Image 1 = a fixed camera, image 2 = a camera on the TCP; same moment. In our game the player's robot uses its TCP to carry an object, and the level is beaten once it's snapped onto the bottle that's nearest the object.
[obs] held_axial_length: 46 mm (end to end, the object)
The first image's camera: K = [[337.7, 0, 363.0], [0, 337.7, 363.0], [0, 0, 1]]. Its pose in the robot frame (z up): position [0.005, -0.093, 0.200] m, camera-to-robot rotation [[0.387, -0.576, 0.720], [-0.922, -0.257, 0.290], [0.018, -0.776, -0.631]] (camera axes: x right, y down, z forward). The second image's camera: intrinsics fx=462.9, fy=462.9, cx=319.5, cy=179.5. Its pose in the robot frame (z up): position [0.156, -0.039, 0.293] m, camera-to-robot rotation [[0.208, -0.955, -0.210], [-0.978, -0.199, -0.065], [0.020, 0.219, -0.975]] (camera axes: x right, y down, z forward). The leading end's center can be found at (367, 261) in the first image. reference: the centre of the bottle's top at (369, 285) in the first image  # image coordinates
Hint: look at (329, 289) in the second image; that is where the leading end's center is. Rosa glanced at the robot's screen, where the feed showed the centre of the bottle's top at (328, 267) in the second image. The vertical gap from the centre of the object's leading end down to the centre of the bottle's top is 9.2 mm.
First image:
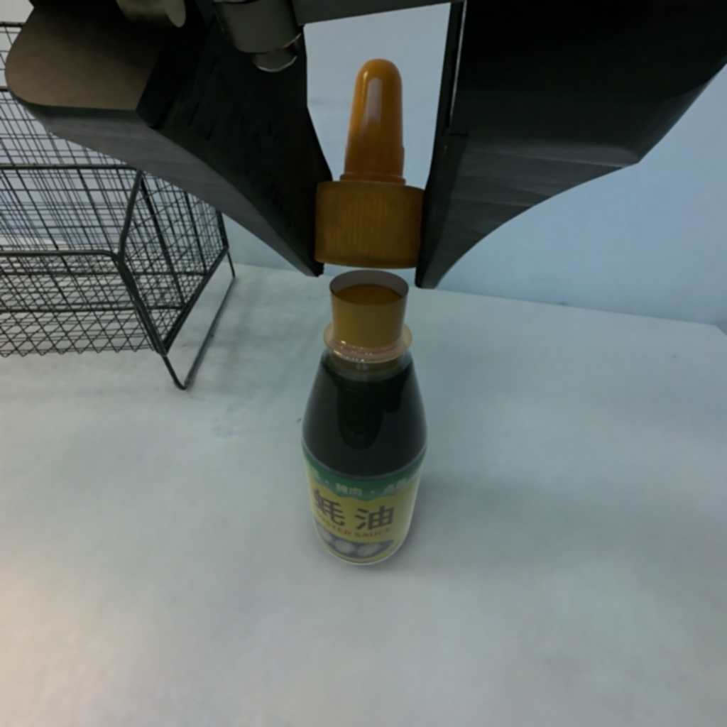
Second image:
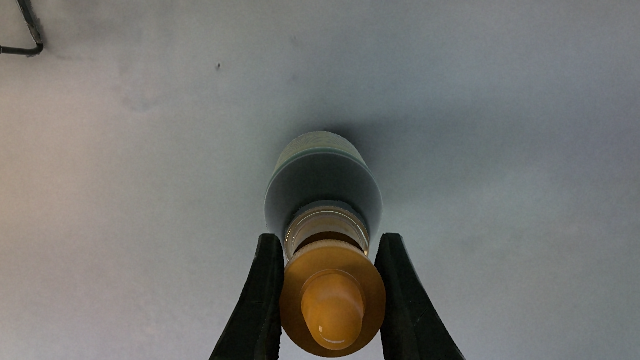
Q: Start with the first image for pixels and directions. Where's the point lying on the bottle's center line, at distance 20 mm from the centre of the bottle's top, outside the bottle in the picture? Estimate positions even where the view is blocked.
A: (371, 219)

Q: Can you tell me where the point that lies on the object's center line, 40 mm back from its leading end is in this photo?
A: (378, 93)

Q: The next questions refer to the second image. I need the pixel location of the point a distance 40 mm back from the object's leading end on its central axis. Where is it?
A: (334, 320)

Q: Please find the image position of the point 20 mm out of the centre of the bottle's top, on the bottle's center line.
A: (331, 296)

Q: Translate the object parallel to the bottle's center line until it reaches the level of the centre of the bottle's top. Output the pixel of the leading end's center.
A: (328, 277)

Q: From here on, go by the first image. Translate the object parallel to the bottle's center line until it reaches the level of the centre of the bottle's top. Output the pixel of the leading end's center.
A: (366, 290)

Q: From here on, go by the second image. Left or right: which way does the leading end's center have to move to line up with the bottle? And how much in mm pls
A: Right, 0.4 mm

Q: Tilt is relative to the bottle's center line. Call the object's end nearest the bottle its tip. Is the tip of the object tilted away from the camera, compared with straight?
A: Yes

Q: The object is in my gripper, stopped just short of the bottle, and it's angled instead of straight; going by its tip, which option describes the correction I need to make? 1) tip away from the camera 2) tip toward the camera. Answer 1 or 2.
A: 2

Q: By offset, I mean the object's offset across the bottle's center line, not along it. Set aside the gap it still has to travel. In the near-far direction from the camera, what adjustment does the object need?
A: Move it nearer the camera.
